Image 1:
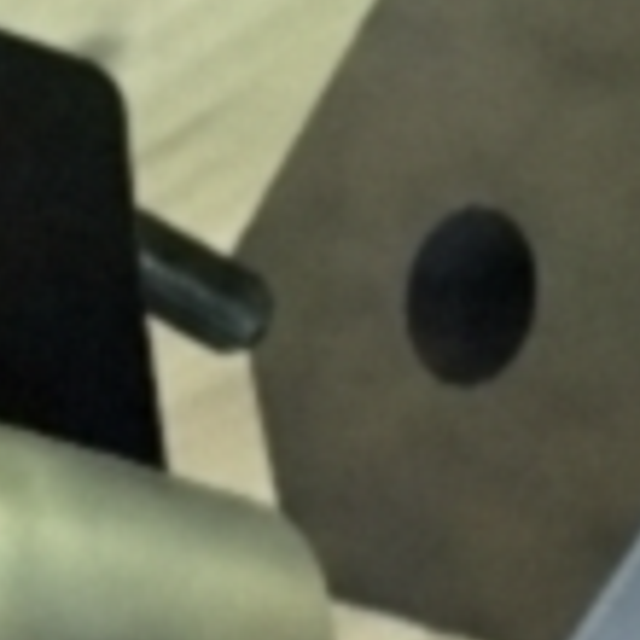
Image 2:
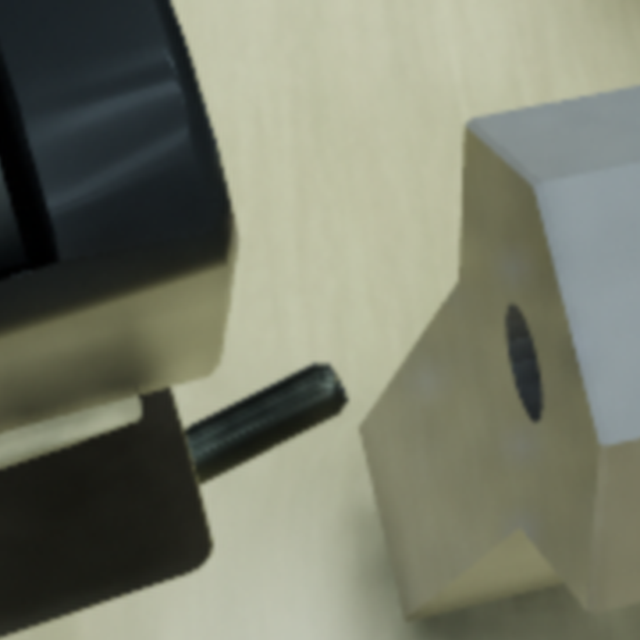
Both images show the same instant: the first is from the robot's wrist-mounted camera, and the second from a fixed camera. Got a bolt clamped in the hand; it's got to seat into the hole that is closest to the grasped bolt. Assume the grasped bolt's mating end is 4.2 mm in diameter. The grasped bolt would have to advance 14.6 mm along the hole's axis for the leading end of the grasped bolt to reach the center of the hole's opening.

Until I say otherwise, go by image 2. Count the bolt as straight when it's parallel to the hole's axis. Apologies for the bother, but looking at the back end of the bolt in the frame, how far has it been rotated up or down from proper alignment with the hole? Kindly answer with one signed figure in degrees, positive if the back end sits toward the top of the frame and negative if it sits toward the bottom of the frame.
-15°
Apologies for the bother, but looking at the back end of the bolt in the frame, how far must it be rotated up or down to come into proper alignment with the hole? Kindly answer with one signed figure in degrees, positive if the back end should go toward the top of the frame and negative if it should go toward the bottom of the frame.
+15°
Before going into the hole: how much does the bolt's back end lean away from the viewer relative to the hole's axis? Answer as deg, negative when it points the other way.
16
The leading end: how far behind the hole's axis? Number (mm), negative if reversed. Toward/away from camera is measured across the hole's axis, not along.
-2.7
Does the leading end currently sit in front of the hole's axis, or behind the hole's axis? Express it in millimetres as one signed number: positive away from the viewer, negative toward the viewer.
-2.7
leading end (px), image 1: x=254, y=322
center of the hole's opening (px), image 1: x=469, y=296
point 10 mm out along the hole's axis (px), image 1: x=321, y=270
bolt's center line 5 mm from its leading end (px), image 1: x=170, y=276
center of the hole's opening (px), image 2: x=524, y=362
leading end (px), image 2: x=339, y=382
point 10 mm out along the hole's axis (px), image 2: x=396, y=391
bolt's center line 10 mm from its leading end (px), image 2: x=216, y=444
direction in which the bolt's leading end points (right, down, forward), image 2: [0.89, -0.45, 0.08]
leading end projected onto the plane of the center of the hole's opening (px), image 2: x=527, y=340
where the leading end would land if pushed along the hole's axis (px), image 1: x=475, y=356
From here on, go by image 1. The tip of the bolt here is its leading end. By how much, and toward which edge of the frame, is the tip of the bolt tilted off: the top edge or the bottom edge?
18° toward the bottom edge
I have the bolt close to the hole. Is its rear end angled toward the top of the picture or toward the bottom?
Top
